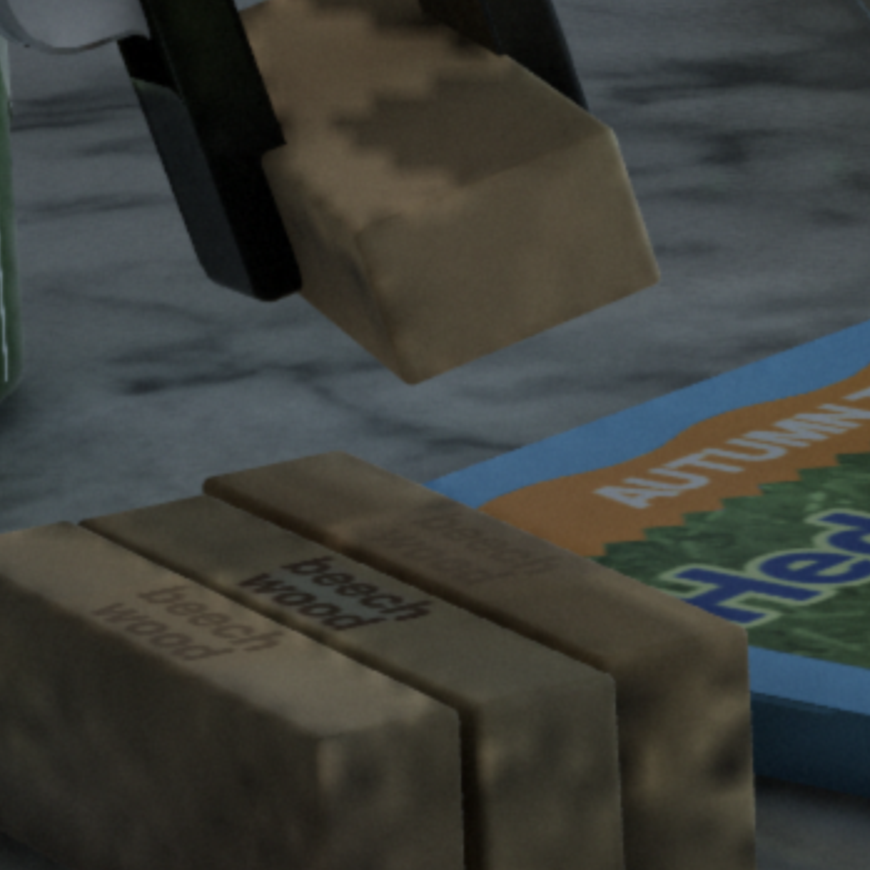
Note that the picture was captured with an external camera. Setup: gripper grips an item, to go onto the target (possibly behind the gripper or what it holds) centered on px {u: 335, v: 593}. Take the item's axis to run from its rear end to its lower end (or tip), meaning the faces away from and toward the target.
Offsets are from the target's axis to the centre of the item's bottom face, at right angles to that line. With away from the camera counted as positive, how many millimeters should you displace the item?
-23.6 mm
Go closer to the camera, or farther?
Closer.
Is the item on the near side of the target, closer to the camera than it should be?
No
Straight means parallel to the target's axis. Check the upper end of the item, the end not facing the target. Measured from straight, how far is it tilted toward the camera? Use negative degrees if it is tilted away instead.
4°
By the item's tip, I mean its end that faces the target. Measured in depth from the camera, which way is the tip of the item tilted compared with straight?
Away from the camera
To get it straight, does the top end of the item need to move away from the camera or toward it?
Away
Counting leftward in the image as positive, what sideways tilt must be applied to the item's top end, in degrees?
-14°
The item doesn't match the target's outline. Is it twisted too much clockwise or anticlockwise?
clockwise
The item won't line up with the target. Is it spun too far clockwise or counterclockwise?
It's spun 13° too far clockwise.
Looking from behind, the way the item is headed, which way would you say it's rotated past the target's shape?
Clockwise.
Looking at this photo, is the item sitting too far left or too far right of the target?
It's sitting too far right.
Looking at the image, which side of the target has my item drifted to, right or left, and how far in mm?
Right, 9.1 mm
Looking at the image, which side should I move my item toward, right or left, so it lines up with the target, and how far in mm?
Left, 9.1 mm
